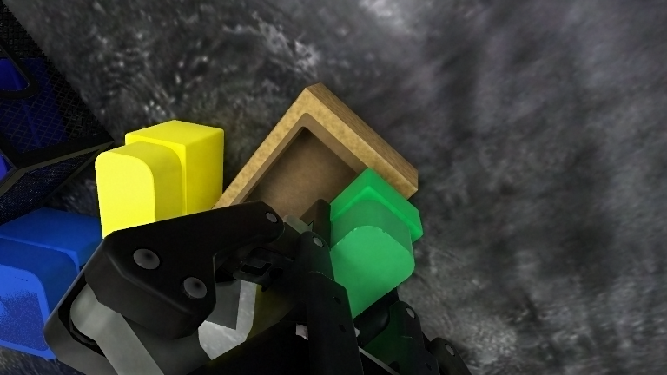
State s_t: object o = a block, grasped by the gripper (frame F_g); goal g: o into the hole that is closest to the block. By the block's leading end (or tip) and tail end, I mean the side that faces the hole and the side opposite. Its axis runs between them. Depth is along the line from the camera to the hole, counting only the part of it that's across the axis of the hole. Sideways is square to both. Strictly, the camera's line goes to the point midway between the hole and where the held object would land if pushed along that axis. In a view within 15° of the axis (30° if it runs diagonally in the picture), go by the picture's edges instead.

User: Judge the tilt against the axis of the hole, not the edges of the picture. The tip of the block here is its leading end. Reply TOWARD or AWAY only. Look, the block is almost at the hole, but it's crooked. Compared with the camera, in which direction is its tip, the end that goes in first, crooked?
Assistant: TOWARD
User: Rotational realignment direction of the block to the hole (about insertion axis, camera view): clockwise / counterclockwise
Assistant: counterclockwise
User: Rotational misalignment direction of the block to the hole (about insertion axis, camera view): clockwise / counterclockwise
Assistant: clockwise
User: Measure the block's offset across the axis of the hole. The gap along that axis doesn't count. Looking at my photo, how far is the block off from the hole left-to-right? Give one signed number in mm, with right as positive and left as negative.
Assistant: +32 mm
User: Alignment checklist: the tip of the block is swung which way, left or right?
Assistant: left
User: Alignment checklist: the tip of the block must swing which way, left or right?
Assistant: right
